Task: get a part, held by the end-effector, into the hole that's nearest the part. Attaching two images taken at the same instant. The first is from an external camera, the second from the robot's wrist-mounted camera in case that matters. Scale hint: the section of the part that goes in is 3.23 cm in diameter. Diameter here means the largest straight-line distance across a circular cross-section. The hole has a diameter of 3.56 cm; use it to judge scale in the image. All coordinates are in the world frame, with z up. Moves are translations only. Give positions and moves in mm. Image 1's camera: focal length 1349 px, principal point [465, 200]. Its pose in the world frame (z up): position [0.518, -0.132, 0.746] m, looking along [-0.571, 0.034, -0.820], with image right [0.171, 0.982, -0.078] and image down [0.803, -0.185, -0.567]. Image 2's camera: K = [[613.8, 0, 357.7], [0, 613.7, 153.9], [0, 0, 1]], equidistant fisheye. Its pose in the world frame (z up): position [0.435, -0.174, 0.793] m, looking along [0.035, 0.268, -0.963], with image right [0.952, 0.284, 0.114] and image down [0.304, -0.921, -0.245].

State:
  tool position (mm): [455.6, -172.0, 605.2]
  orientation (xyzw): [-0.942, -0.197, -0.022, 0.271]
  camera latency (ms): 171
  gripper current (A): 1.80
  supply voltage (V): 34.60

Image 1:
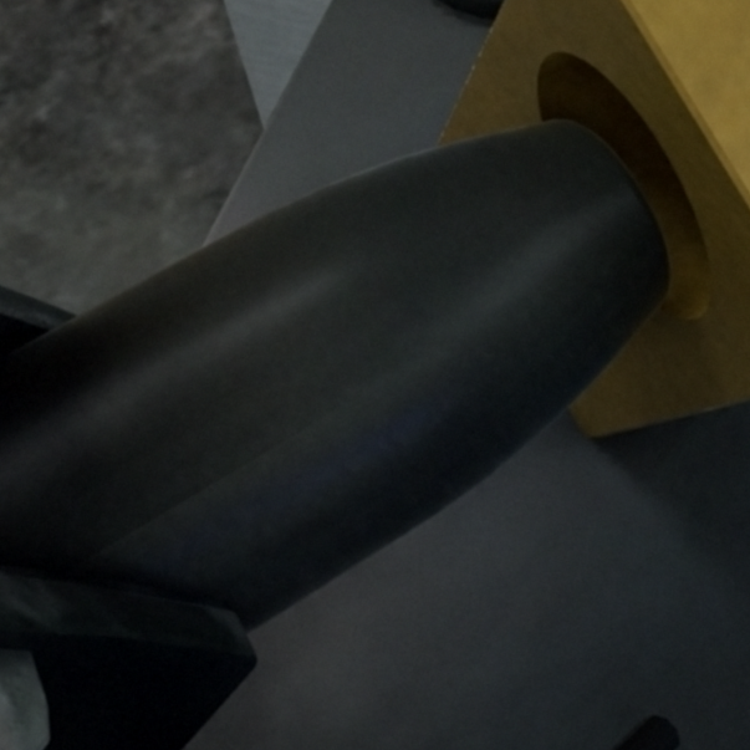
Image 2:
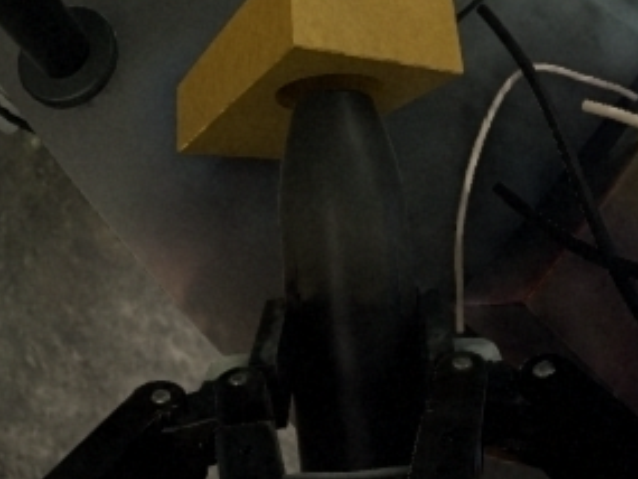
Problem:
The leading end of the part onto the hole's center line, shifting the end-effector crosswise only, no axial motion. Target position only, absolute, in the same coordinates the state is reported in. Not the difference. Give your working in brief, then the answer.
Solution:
Now at [455.6, -172.0, 605.2]
Move by [-0.6, -0.2, 2.4]
x: 455.6 - 0.6 = 455.0
y: -172.0 - 0.2 = -172.2
z: 605.2 + 2.4 = 607.6
Answer: [455.0, -172.2, 607.6]
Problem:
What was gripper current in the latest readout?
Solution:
1.80 A
